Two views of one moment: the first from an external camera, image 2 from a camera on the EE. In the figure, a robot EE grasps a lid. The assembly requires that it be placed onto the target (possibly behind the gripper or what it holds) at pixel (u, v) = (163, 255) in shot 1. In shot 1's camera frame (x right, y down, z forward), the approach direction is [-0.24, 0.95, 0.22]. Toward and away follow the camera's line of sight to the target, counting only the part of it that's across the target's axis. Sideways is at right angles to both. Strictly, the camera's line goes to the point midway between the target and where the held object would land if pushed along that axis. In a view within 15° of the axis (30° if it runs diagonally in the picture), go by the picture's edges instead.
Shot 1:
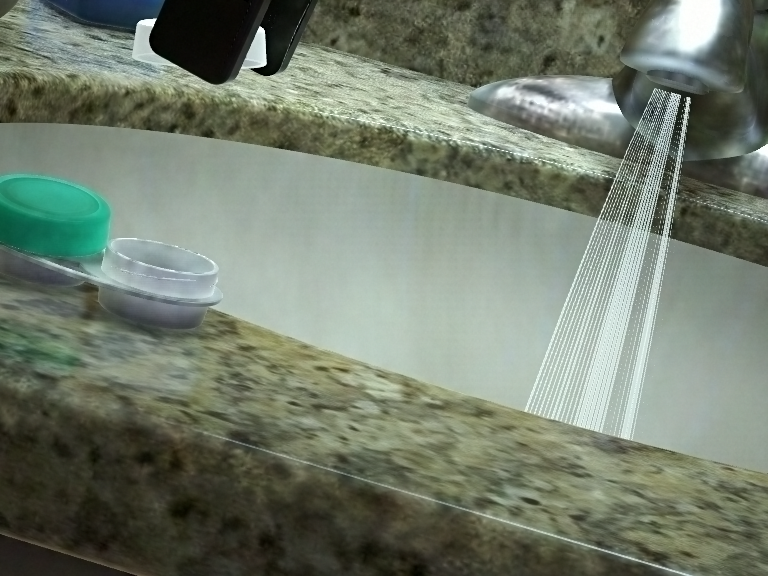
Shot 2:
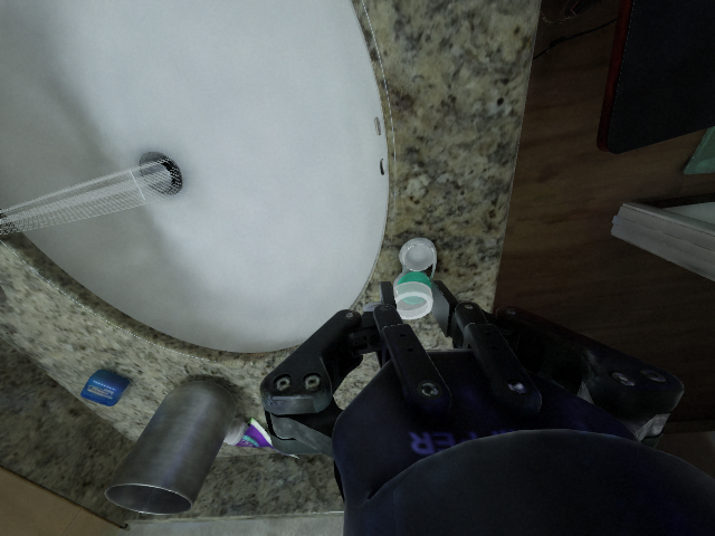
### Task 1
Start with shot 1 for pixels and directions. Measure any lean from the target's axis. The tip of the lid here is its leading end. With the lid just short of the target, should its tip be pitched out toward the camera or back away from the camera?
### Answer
Back away from the camera

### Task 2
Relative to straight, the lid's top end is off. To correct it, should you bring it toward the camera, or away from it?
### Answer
toward

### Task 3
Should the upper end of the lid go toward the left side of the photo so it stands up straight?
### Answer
No

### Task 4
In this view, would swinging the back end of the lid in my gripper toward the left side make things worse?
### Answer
Yes

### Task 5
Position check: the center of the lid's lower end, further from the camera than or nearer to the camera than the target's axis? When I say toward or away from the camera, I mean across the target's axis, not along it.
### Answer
Further

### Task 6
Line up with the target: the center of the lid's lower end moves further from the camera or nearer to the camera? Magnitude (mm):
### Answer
Nearer, 17 mm
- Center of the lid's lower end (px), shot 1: [199, 61]
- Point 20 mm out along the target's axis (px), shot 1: [182, 174]
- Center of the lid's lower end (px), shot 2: [409, 297]
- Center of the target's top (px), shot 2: [418, 257]
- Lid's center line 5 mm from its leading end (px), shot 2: [410, 302]
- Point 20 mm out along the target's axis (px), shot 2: [424, 270]
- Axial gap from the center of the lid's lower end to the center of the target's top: 44 mm
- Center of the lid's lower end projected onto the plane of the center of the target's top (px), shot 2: [400, 266]
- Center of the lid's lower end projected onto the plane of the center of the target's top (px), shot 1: [158, 238]

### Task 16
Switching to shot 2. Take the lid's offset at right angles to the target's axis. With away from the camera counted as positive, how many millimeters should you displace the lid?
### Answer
-2 mm
